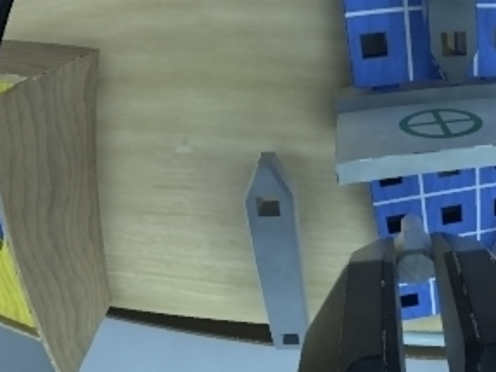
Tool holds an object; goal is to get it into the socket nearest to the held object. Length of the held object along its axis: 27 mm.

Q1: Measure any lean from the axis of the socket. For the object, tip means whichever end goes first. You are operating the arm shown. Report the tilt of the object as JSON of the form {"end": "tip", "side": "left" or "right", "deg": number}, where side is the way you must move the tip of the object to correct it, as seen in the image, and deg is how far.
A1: {"end": "tip", "side": "left", "deg": 4.6}
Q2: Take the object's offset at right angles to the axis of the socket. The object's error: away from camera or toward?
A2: Away from the camera.
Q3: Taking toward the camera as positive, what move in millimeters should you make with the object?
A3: 2.2 mm
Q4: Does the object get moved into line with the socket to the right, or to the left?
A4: left
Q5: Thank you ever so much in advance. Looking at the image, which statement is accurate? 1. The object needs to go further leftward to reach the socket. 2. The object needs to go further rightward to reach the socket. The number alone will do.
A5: 1
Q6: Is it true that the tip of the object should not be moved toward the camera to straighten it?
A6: No
